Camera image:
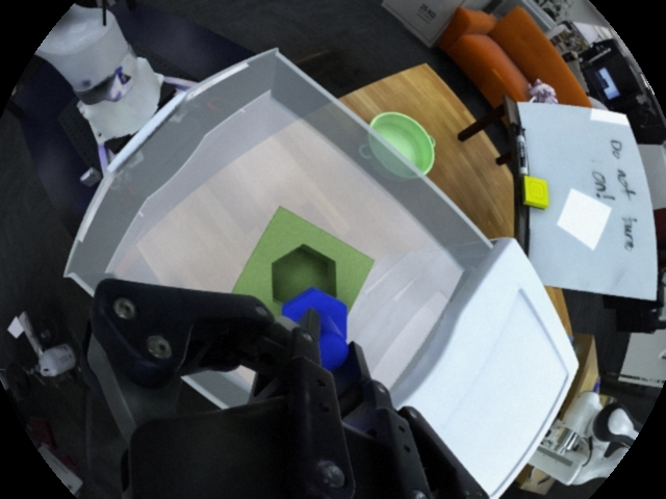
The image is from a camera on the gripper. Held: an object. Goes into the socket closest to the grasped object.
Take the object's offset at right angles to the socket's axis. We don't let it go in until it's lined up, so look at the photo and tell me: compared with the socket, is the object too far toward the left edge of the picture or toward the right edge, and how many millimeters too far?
Toward the right edge, 5.3 mm
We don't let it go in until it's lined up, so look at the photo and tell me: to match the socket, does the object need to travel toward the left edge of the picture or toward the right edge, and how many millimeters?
Toward the left edge, 5.3 mm
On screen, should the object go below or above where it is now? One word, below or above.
above
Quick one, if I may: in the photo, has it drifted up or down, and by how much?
Down, 27.8 mm
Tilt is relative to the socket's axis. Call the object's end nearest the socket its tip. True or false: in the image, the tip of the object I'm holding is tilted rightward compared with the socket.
True
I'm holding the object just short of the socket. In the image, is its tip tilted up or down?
Up
